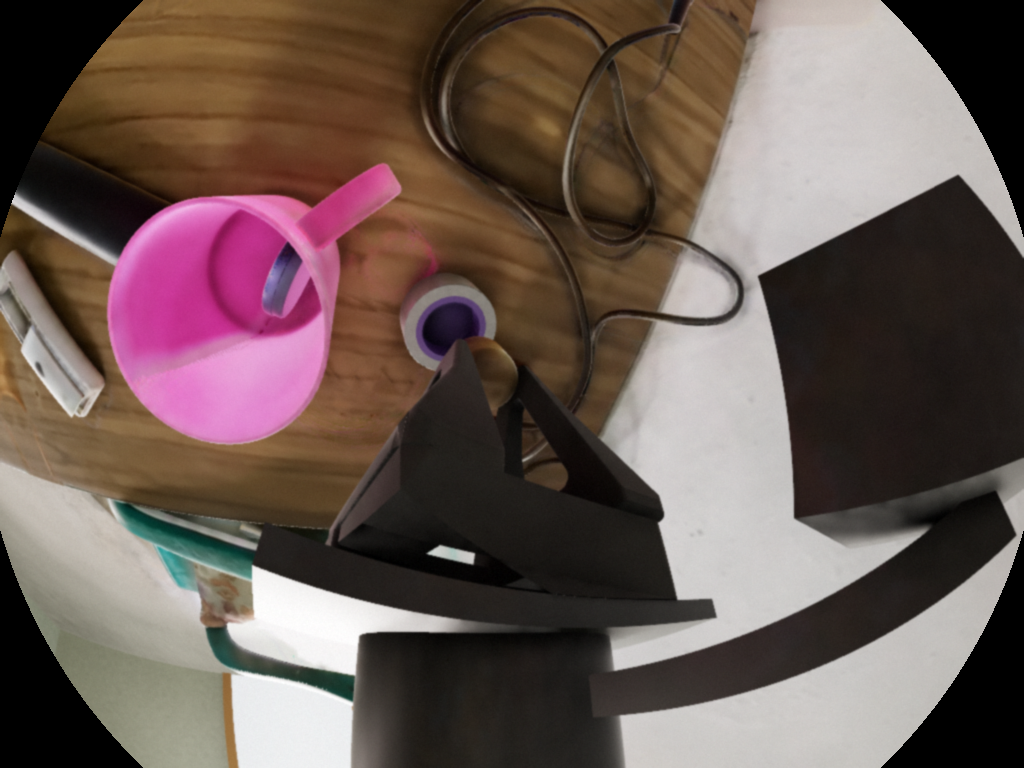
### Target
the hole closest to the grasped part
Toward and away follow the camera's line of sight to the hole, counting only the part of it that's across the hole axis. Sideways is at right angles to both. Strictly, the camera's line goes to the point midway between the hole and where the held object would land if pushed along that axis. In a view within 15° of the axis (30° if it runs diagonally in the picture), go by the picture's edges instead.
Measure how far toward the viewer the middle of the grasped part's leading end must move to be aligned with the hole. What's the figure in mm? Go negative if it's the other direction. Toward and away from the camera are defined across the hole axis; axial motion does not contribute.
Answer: -3.4
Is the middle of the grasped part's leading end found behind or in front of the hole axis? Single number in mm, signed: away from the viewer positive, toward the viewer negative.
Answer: -3.4
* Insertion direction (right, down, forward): [-0.36, -0.50, 0.79]
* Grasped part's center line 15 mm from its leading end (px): (483, 377)
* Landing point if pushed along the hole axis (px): (449, 324)
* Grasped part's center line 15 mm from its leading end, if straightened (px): (485, 384)
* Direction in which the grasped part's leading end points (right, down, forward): [-0.30, -0.33, 0.90]
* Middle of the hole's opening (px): (451, 330)
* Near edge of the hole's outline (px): (437, 306)
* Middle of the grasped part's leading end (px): (474, 366)
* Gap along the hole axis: 48.0 mm
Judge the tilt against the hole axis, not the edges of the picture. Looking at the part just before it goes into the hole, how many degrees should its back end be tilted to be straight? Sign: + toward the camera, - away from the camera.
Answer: -12°
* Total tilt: 12 deg
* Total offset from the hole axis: 3.5 mm
